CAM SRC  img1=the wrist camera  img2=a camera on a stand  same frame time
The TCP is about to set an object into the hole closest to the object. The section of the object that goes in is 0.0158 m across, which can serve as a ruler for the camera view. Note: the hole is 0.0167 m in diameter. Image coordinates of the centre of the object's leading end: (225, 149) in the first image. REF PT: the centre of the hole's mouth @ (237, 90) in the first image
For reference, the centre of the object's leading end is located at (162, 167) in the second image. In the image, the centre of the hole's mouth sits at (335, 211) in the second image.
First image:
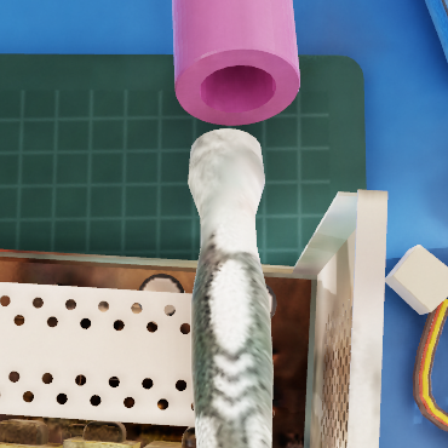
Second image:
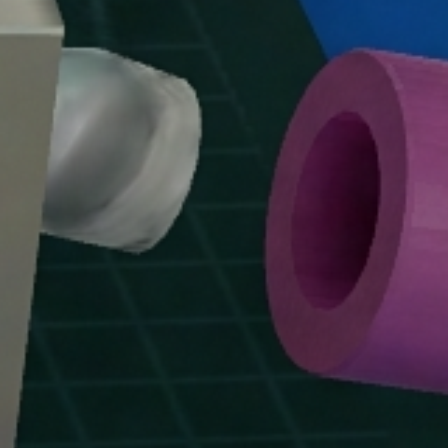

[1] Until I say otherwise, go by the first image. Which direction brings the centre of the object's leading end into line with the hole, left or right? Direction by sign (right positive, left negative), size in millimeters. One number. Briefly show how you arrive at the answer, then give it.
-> Leading end at (225, 149), hole at (237, 90)
Gap along the axis ≈ 14.7 mm
Pushed straight in, it lands at (222, 91)
Its miss has a component of 15.4 px left
Scale that way ≈ 4.58 px/mm
Offset = 15.4 / 4.58 = 3.4 mm
Answer: 3.4
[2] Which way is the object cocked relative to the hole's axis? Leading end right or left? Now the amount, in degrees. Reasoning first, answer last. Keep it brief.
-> Leading end at (225, 149)
50 mm back along its center line: (231, 369)
If it were straight, that would be at (239, 378)
The difference has a component of 7.0 px left
At about 5.37 px/mm, that's 7.0 / 5.37 = 1.3 mm
Its tail end leans asin(1.3 / 50) = 1° that way, so its leading end points right
Answer: 1° right
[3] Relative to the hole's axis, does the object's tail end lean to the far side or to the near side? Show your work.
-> If it were straight, the object would be seen about 58° from end-on
It's seen about 51° from end-on
Its tail end leans 58 - 51 = 7° to the near side, so its leading end points to the far side
Answer: Near side
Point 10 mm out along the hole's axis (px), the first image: (240, 129)
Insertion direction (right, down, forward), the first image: [-0.04, -0.94, 0.33]
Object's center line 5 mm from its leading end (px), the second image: (109, 152)
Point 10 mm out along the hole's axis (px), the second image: (225, 195)
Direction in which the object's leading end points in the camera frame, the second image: [0.87, 0.26, 0.42]
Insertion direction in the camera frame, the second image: [0.91, 0.14, 0.40]
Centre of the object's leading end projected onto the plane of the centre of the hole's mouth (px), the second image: (322, 191)
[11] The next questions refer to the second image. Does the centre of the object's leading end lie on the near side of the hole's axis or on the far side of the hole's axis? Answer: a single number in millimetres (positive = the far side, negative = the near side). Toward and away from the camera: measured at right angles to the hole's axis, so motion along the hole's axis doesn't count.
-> 3.0
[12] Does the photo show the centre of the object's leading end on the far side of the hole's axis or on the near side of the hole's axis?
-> Far side
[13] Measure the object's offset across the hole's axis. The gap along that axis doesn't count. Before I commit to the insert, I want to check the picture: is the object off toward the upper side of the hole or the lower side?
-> It's off toward the upper side in the picture.
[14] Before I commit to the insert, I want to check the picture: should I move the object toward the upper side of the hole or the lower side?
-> Move it toward the lower side in the picture.
